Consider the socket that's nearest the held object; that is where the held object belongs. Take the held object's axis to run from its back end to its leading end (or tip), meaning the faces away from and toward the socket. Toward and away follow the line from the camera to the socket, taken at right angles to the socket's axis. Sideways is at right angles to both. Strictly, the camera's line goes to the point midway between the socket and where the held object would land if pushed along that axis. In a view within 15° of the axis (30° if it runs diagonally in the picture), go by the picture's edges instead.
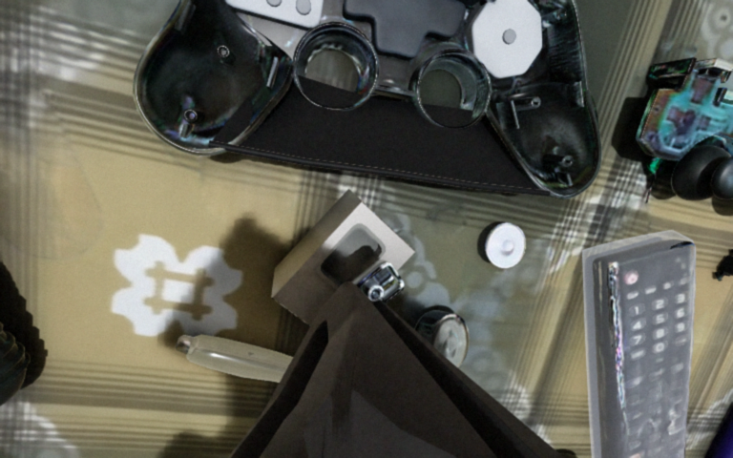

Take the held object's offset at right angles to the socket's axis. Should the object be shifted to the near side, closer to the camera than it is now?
Yes

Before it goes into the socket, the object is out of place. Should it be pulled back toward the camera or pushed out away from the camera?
Pulled back

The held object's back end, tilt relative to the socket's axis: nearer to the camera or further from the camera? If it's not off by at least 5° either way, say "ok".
ok

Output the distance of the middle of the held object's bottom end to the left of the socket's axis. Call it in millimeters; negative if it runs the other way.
0

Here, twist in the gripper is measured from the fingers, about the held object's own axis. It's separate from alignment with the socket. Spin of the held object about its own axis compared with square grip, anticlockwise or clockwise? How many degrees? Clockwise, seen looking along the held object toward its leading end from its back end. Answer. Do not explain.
Clockwise, 20°

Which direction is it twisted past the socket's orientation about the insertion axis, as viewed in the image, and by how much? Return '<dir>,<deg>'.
clockwise,13

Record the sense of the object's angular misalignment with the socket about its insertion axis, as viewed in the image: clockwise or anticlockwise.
clockwise

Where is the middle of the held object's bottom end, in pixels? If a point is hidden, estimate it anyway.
(367, 288)

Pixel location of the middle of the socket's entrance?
(351, 259)

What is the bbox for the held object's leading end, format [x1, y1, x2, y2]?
[336, 259, 396, 317]

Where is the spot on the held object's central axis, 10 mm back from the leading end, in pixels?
(378, 298)

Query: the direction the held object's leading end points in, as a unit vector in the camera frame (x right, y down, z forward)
[-0.31, -0.14, 0.94]

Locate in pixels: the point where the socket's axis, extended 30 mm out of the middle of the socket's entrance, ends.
(368, 293)

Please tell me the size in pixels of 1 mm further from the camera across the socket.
2.6

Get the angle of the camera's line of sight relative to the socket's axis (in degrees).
21°

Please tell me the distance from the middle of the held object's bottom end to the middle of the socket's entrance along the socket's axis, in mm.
23 mm

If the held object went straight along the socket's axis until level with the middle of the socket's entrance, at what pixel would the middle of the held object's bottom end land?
(354, 263)

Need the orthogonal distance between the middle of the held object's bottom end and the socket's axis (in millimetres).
2 mm
